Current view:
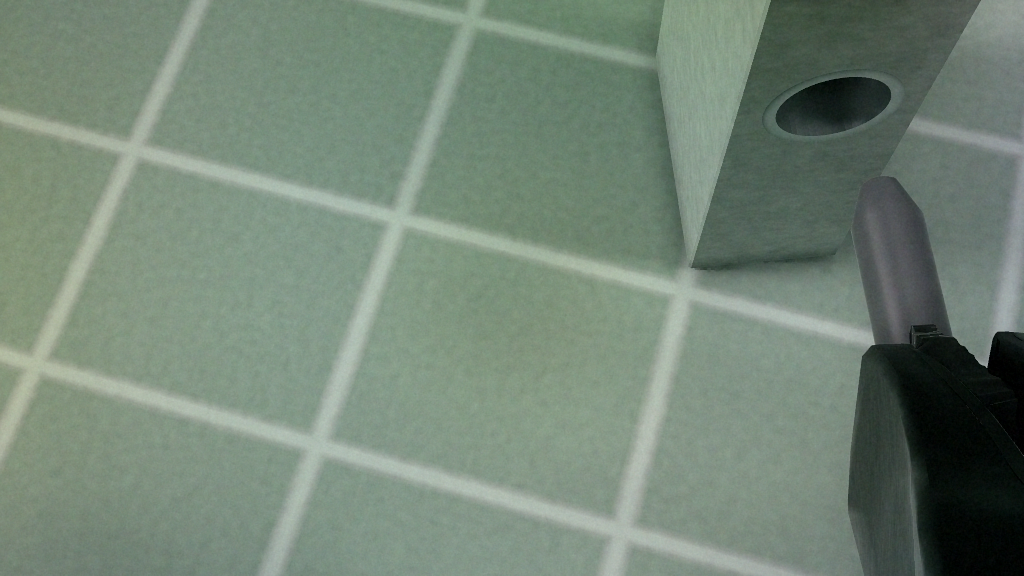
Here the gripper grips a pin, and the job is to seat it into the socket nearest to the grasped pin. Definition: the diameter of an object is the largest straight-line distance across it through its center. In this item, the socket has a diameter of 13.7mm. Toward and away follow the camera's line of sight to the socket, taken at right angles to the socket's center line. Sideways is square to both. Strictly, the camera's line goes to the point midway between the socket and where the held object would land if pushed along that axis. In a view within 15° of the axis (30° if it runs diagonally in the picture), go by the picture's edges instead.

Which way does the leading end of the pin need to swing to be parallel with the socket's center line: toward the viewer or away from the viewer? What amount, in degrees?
Away, 1 deg
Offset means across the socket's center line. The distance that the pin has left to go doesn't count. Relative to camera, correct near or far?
Far
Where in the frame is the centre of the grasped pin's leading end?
[878, 182]
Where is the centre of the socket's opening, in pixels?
[832, 107]
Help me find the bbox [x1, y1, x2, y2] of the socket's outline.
[775, 76, 891, 136]
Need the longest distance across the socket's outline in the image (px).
119 px
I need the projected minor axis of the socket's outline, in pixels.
53 px
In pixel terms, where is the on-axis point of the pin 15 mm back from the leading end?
[905, 306]
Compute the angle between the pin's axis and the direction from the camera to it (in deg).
67 deg
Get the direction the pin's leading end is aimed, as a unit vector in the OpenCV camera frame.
[-0.09, -0.93, 0.36]
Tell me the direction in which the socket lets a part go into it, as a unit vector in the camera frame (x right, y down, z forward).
[-0.09, -0.92, 0.37]
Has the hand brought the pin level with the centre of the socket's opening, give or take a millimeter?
No
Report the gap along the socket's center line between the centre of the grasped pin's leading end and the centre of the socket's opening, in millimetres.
13 mm
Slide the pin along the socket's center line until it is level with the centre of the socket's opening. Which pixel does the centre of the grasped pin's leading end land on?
[856, 87]
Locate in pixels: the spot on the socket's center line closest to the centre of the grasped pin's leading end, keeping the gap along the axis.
[853, 201]
